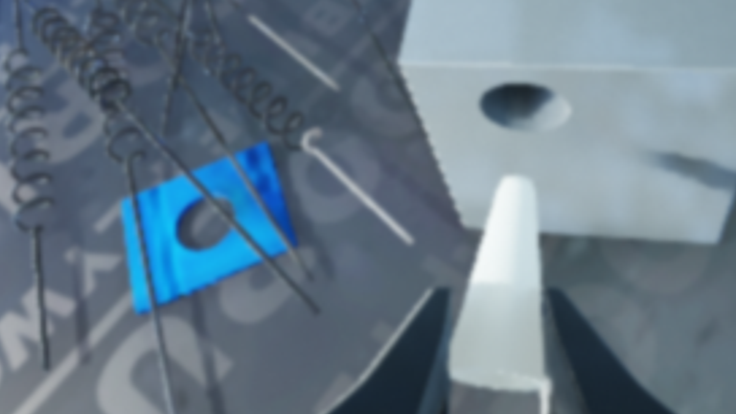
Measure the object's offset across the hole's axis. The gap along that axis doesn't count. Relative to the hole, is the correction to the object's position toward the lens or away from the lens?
Toward the lens
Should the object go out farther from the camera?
No
